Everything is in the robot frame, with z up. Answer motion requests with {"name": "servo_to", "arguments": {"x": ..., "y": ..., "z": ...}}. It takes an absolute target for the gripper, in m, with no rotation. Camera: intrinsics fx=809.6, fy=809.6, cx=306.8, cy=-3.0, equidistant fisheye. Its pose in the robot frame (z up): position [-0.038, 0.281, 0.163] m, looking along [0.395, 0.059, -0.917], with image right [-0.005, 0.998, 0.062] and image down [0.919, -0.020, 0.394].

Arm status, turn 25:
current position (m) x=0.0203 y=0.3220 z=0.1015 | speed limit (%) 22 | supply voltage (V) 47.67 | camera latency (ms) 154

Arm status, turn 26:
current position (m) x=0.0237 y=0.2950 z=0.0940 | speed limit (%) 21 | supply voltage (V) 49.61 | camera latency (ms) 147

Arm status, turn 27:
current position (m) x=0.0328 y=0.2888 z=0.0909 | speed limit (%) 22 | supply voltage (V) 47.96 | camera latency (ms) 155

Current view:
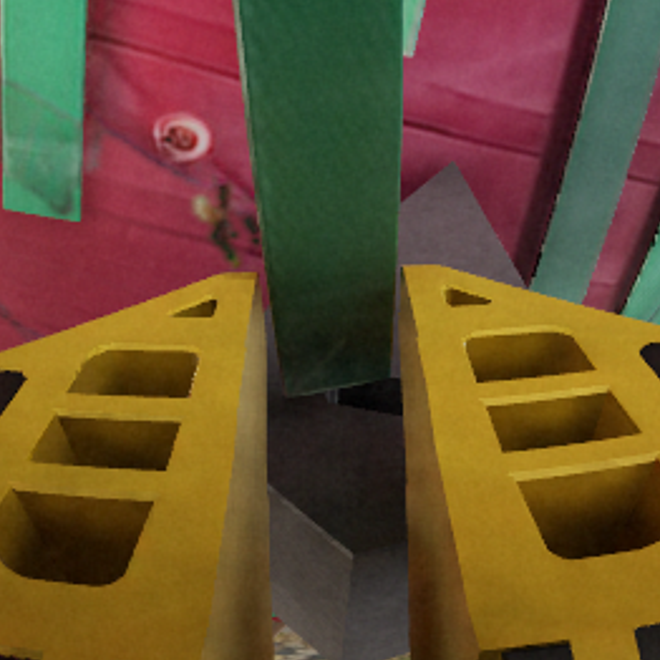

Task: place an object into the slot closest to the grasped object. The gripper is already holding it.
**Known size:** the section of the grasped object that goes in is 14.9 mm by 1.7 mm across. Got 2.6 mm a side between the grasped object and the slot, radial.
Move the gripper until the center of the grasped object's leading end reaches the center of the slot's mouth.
{"name": "servo_to", "arguments": {"x": 0.0398, "y": 0.2979, "z": 0.0878}}
